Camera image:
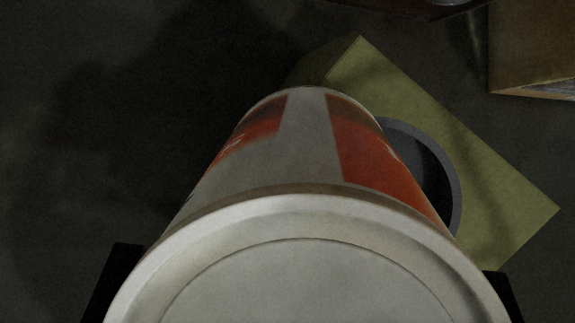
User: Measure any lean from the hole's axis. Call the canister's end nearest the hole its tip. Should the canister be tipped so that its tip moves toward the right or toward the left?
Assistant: Its tip should move toward the right.
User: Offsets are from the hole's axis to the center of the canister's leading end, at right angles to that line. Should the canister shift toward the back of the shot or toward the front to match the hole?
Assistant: Toward the back
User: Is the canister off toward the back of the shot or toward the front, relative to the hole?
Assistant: Toward the front
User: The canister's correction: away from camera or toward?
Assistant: Away from the camera.
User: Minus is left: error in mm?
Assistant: -27.0 mm
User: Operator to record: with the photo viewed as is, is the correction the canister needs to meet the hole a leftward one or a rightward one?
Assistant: Rightward
